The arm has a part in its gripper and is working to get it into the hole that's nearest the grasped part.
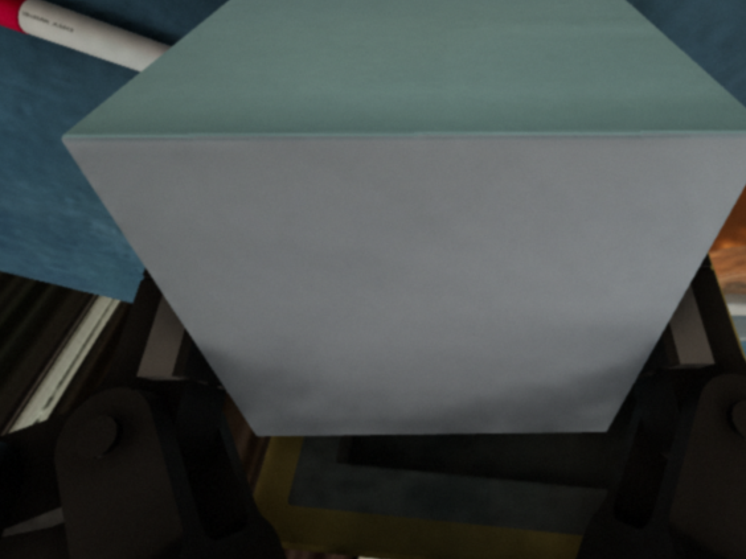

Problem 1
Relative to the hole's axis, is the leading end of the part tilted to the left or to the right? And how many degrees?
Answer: right, 2 degrees
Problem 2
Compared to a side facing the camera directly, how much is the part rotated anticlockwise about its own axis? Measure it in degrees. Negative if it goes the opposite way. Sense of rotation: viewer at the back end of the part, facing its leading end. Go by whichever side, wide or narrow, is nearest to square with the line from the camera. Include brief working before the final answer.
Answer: Across its leading end, its midline runs from (298, 295) to (567, 292)
Square to the camera, that would run from (297, 297) to (567, 289)
So it's rolled about 2° clockwise
Answer: -2
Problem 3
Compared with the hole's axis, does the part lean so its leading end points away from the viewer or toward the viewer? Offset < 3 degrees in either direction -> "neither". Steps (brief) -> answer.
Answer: Leading end at (433, 293)
50 mm back along its center line: (429, 125)
If it were straight, that would be at (429, 157)
The difference has a component of 35.2 px away from the viewer
At about 3.92 px/mm, that's 35.2 / 3.92 = 9.0 mm
Its back end leans asin(9.0 / 50) = 10° that way, so its leading end points toward the viewer
Answer: toward
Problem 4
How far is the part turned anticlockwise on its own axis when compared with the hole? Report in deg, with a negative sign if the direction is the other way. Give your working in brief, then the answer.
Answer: Across its leading end, its midline runs from (298, 295) to (567, 292)
Matched to the hole, that would run from (301, 284) to (570, 302)
So it's rolled about 5° anticlockwise
Answer: 5
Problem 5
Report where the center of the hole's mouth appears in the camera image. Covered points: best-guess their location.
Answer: (503, 319)
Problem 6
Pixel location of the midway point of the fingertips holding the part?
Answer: (429, 185)
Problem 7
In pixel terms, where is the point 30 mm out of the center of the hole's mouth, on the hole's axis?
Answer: (517, 262)
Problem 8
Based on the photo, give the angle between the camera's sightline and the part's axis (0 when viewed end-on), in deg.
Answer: 38 degrees
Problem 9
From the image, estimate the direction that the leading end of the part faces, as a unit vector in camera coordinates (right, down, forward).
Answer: [0.00, 0.77, 0.64]
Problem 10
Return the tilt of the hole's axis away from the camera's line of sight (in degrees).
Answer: 25 degrees
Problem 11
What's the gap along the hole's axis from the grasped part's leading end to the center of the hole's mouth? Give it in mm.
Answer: 10.1 mm
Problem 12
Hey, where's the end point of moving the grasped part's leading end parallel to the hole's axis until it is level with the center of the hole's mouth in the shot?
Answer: (434, 310)
